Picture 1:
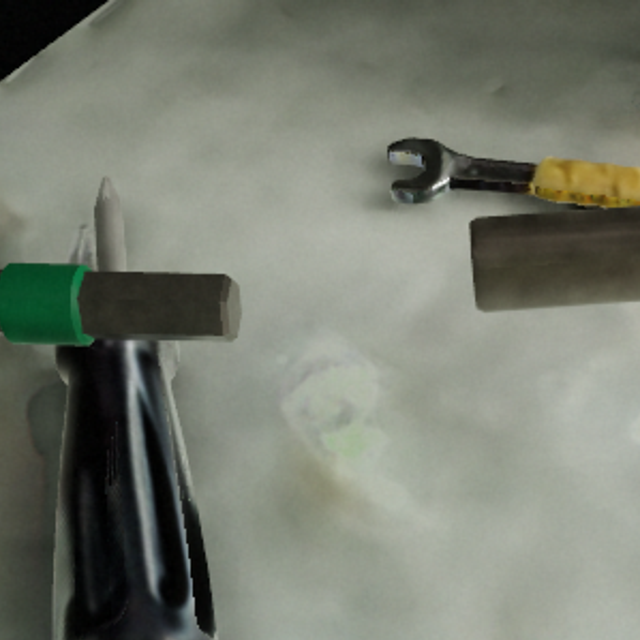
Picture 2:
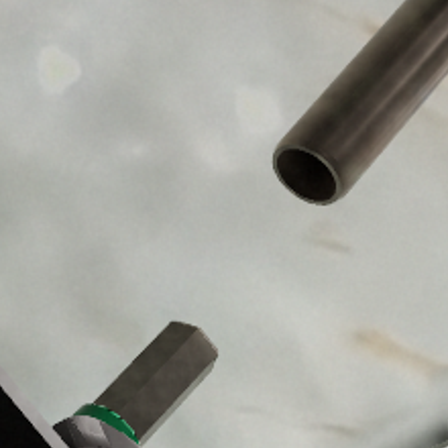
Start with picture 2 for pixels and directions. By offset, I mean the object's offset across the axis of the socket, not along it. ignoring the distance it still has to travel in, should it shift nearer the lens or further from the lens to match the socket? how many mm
nearer the lens, 1.6 mm

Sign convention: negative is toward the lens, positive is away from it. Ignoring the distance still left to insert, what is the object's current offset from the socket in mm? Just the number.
1.6

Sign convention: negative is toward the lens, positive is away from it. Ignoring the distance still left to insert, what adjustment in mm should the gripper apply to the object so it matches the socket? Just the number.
-1.6

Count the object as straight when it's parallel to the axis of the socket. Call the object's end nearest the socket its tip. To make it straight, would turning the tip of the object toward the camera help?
Yes

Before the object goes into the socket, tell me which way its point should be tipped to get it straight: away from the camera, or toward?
Toward

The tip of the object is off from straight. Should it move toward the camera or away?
toward

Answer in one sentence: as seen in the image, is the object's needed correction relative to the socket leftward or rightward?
Its needed correction is leftward.

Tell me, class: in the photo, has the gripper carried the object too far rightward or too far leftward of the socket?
It has carried it too far rightward.

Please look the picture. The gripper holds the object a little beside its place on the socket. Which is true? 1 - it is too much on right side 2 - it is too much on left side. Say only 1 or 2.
1
